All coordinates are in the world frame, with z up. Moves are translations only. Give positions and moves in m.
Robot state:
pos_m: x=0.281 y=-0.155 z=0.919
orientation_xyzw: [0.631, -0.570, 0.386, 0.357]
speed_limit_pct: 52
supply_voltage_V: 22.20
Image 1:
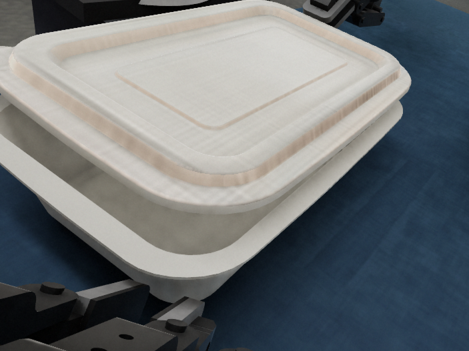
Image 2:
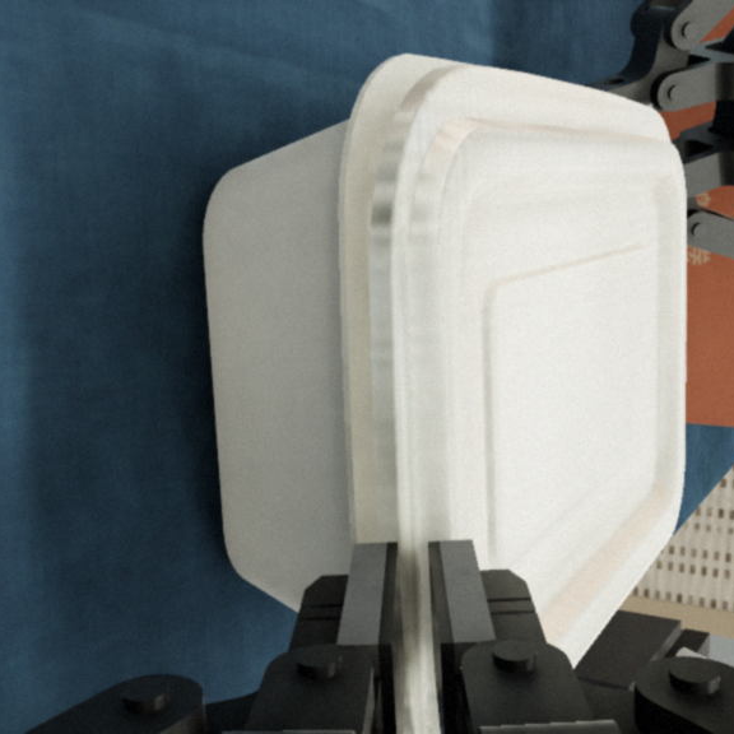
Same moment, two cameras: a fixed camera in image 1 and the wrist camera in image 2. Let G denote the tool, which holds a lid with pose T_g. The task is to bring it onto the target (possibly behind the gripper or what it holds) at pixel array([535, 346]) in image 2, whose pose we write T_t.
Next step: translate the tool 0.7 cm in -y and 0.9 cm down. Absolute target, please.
x=0.281 y=-0.162 z=0.910
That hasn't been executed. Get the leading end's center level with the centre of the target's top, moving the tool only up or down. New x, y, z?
x=0.281 y=-0.155 z=0.906
